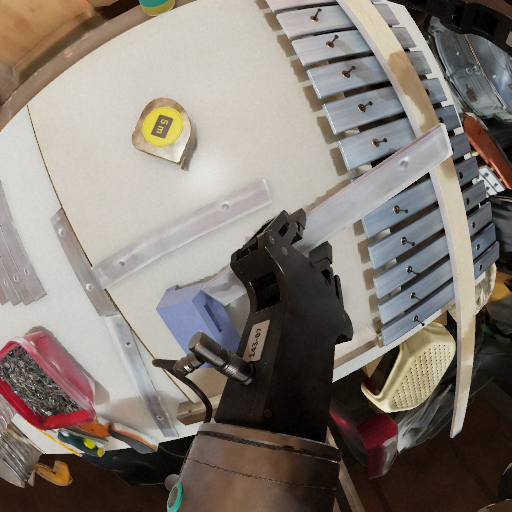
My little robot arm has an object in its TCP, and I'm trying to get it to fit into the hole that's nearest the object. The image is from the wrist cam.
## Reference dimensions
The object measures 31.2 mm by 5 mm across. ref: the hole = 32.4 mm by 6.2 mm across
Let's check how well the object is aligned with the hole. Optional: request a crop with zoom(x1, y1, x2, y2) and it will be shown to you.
zoom(150, 220, 290, 360)
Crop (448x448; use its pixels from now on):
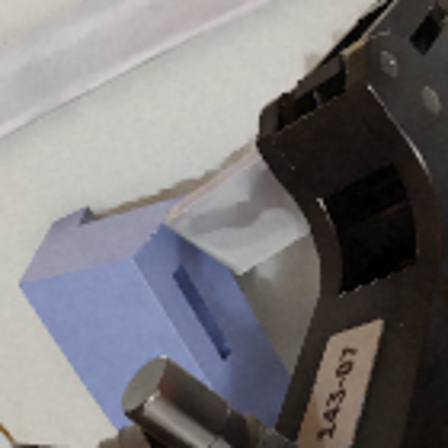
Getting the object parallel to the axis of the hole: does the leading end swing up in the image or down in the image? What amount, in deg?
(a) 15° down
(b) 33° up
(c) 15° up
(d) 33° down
c
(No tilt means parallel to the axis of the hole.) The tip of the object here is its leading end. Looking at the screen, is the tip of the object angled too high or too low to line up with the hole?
Too low
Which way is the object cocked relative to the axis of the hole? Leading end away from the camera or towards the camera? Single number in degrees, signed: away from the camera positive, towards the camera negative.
3
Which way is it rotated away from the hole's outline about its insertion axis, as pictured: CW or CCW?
CCW
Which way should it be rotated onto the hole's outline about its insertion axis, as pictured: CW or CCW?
CW
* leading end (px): (202, 245)
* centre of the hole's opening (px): (203, 313)
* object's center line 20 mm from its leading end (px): (249, 215)
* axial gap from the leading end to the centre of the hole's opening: 3.8 mm
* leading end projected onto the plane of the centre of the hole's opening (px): (192, 248)
